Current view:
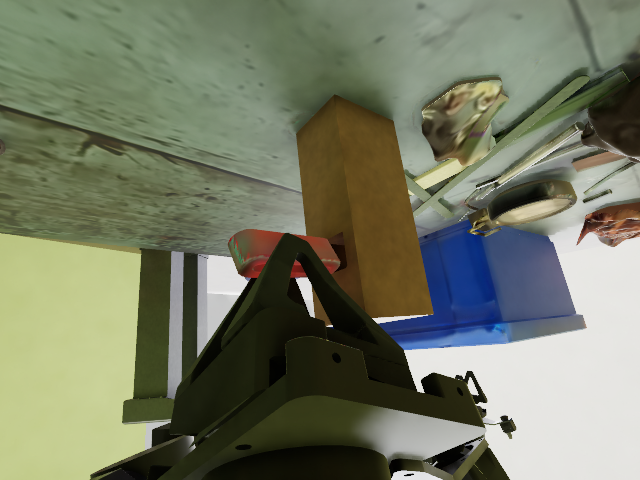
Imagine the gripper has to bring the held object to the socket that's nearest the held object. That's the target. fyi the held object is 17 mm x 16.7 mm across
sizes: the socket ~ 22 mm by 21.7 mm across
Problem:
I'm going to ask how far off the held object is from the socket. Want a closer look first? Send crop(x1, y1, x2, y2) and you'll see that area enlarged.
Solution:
crop(240, 190, 380, 330)
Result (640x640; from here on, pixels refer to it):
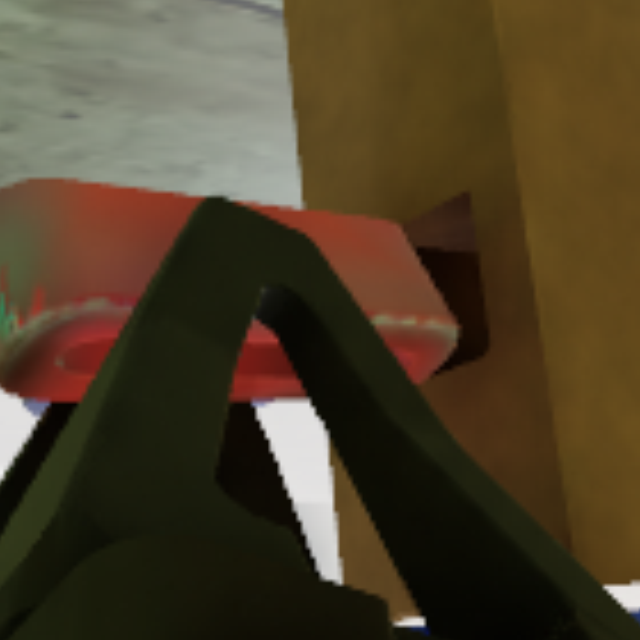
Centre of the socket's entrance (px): (426, 294)
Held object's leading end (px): (416, 315)
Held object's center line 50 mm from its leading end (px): (104, 295)
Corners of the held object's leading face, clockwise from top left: (410, 242), (469, 342), (423, 389), (367, 290)
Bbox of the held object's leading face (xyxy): [367, 242, 469, 389]
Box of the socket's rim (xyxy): [368, 189, 491, 393]
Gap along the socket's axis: 0.0015 m
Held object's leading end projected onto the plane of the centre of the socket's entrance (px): (425, 315)
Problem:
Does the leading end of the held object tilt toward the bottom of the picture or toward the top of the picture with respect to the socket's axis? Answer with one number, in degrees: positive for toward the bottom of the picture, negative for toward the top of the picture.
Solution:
0
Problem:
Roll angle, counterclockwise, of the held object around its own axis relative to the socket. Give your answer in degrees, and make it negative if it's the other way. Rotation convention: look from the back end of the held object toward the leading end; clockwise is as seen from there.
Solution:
24
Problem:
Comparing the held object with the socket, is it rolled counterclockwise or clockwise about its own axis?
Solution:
Counterclockwise
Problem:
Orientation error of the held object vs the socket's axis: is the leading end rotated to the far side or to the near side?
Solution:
Far side
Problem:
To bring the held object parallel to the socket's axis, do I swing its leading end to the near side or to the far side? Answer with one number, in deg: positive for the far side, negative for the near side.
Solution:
-9
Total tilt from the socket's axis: 10 degrees
